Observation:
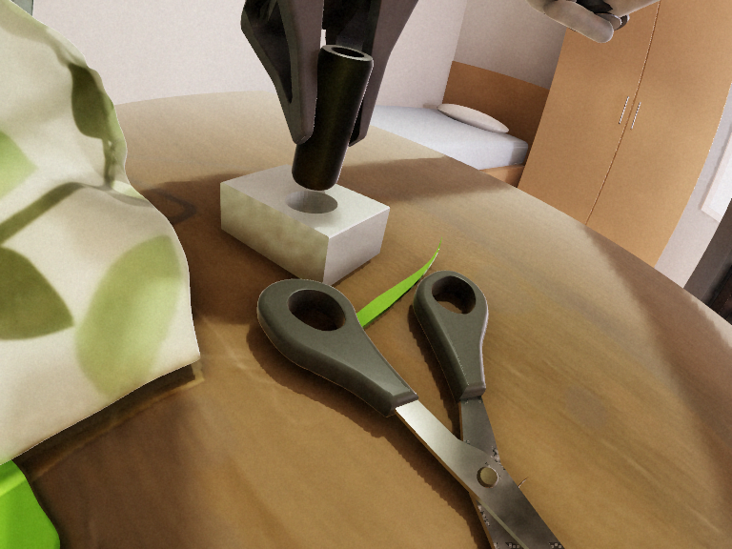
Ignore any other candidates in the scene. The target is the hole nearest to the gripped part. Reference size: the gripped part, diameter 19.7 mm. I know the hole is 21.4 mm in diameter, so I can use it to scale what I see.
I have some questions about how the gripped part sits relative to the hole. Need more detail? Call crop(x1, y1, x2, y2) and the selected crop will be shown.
crop(140, 0, 440, 300)
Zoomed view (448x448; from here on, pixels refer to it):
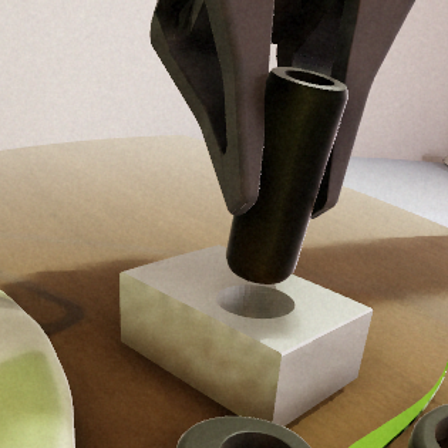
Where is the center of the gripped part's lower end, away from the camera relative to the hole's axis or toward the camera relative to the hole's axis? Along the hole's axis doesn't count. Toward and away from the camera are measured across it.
away
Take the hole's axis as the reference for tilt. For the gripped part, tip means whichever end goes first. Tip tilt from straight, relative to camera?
12° away from the camera.
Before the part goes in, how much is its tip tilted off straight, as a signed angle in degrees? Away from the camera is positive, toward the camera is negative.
+12°
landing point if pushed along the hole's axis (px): [256, 286]
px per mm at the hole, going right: 3.7
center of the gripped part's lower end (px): [259, 265]
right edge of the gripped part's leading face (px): [293, 271]
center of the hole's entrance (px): [255, 300]
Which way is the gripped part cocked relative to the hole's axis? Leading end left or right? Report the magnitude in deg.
left, 5°
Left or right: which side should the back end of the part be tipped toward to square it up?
Left
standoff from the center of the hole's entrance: 6.6 mm
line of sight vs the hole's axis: 65°
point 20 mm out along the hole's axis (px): [264, 229]
